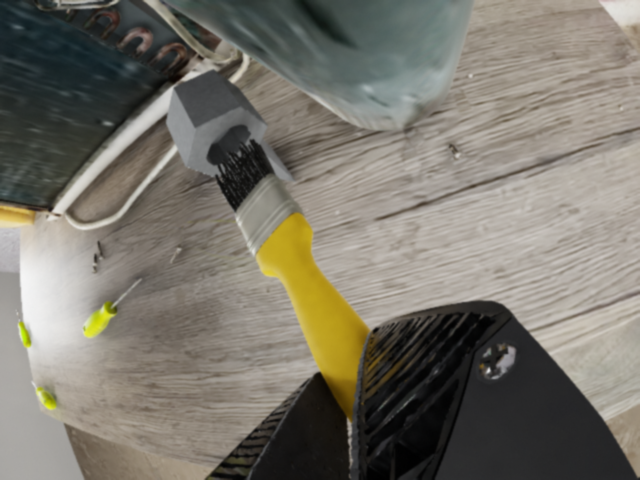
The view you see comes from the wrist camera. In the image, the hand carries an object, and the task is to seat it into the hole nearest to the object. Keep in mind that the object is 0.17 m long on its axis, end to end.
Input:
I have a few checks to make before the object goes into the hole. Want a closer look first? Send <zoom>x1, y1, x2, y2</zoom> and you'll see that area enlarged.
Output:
<zoom>180, 90, 510, 420</zoom>
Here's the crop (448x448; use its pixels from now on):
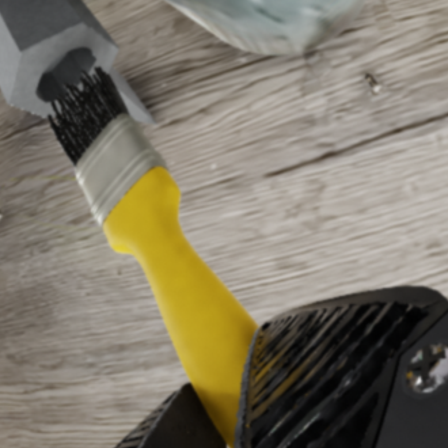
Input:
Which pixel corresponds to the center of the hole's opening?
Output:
[64, 75]
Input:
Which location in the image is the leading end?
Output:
[78, 98]
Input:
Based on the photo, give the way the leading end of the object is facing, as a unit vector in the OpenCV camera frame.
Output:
[-0.46, -0.67, 0.59]
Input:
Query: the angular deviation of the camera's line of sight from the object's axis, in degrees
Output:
34
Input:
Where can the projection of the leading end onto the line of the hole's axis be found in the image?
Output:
[82, 104]
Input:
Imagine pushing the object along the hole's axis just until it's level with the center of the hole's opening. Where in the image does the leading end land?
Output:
[59, 69]
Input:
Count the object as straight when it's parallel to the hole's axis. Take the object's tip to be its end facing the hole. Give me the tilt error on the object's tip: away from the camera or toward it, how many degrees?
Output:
Away from the camera, 18°
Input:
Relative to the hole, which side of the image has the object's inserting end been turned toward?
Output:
Right
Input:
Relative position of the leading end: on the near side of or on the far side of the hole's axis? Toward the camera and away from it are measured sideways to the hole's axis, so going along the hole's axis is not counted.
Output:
Near side
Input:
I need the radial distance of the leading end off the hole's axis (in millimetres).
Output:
4.7
